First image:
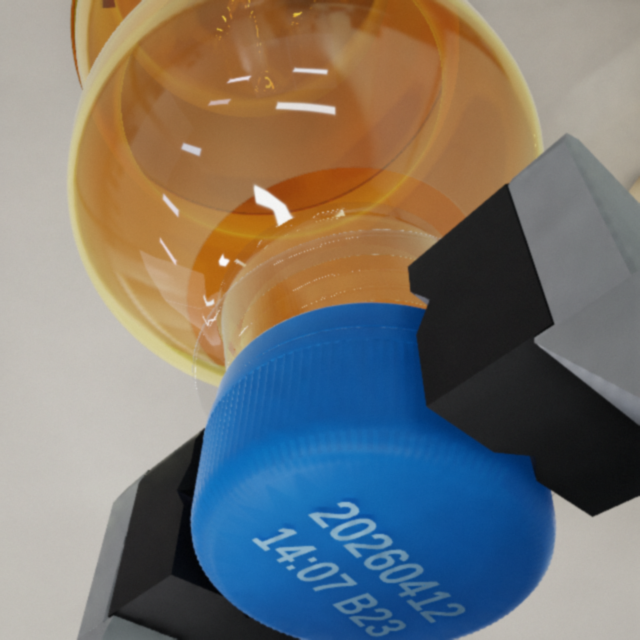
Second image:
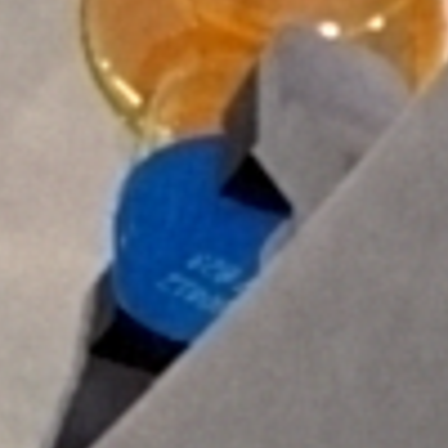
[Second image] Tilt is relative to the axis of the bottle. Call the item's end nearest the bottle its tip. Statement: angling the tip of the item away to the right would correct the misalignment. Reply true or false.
true

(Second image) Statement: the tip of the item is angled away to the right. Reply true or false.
false
